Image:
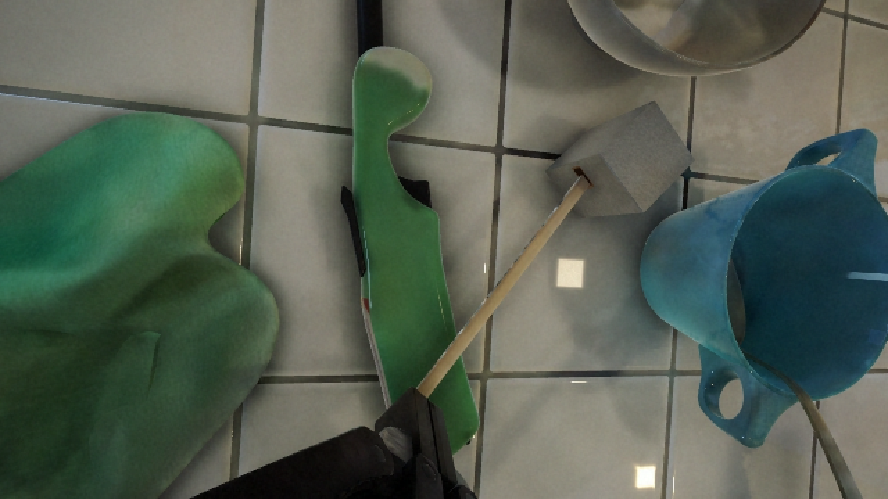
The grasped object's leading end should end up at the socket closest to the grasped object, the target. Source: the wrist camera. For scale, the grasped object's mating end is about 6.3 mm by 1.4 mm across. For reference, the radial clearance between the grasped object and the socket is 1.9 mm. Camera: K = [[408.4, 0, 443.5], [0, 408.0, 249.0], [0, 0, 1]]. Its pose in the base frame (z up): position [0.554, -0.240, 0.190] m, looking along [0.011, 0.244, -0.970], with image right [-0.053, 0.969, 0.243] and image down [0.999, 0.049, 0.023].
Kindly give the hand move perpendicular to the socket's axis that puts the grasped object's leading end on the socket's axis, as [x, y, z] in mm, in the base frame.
[-0.6, -0.6, -2.2]
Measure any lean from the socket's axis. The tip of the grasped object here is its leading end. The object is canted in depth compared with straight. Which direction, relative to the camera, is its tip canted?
Away from the camera
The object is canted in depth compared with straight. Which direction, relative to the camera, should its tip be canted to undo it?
Toward the camera
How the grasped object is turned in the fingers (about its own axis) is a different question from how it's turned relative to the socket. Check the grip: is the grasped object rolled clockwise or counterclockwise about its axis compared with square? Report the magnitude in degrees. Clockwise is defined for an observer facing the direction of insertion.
Unclear from this view: probably between 30° clockwise and 14° counterclockwise. A closer look or another angle would help.
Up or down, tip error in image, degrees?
Up 8°
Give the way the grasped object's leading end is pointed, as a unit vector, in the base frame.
[-0.78, 0.62, -0.07]
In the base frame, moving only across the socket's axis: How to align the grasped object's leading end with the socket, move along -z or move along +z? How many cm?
-z, 0.2 cm
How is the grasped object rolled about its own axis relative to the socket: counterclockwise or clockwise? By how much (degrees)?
Unclear from this view: probably between 31° clockwise and 13° counterclockwise. I'd look again from closer, or from another side.
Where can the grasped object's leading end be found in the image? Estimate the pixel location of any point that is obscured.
(585, 179)
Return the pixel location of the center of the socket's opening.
(583, 177)
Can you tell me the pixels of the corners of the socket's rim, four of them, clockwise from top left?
(573, 169), (579, 167), (593, 185), (586, 186)
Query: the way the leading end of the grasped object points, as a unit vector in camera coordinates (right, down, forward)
[0.62, -0.75, 0.21]
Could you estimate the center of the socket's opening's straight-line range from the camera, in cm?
19.8 cm
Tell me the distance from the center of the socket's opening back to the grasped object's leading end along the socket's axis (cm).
0.1 cm
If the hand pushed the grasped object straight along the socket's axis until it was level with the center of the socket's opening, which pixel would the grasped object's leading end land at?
(587, 178)
